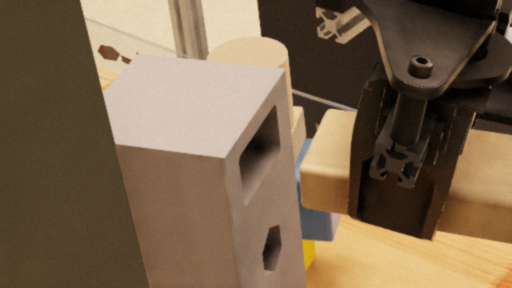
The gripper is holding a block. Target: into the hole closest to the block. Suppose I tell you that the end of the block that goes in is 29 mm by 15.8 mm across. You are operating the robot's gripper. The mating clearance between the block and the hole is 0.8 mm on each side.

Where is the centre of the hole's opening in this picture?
[260, 154]
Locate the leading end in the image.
[313, 156]
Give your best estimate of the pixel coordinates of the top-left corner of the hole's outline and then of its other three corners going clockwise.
[275, 102], [281, 150], [245, 208], [238, 158]
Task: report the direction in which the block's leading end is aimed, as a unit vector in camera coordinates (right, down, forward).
[-0.94, -0.15, 0.30]
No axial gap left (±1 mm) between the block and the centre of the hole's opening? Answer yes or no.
No
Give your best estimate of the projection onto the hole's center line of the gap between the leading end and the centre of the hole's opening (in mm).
17
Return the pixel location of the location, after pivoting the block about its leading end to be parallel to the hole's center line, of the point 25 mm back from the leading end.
[398, 167]
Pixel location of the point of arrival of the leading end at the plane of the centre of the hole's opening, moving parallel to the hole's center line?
[259, 149]
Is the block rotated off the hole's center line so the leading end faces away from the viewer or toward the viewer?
Toward
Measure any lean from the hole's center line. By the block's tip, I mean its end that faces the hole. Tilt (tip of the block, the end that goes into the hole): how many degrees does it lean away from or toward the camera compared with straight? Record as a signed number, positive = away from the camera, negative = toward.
-3.1°
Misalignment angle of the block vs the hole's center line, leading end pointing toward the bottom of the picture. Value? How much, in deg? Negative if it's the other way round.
-2.0
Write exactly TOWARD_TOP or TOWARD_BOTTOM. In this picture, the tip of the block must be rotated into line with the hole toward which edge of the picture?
TOWARD_BOTTOM
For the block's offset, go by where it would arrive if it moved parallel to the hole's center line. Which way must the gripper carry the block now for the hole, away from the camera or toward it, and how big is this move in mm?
Away from the camera, 2 mm.
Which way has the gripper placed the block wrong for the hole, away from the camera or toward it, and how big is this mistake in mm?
Toward the camera, 2 mm.
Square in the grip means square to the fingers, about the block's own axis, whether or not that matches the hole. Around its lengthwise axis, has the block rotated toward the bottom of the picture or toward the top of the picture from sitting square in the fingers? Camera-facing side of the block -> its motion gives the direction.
Down
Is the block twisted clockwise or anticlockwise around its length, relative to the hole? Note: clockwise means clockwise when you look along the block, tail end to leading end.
Anticlockwise
